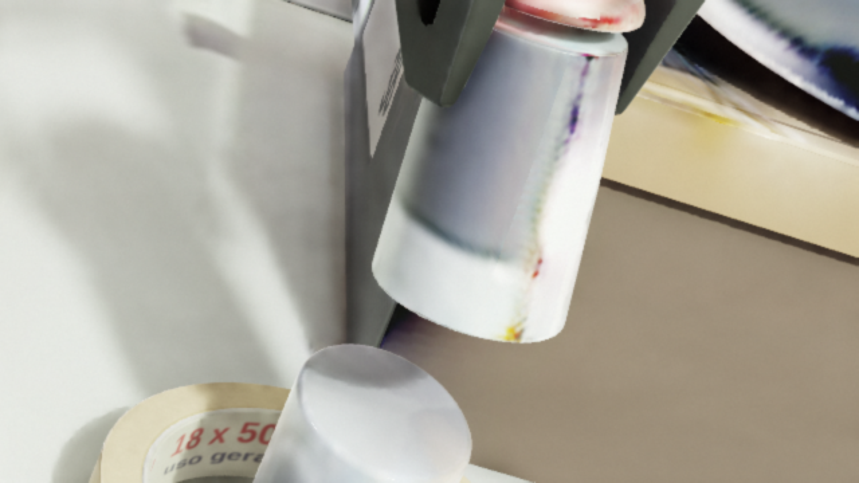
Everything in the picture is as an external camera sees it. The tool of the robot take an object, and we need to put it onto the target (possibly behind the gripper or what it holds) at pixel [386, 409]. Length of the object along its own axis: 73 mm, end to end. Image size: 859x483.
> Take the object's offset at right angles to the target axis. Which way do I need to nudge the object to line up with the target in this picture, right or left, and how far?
Left, 5.4 mm

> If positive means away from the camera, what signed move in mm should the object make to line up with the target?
+6.5 mm

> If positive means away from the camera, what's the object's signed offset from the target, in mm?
-6.5 mm

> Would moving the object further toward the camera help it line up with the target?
No

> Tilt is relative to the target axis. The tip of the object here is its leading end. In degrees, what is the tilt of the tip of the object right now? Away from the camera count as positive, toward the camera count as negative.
-9°

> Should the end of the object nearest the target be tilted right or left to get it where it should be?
left

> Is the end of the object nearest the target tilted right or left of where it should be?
right
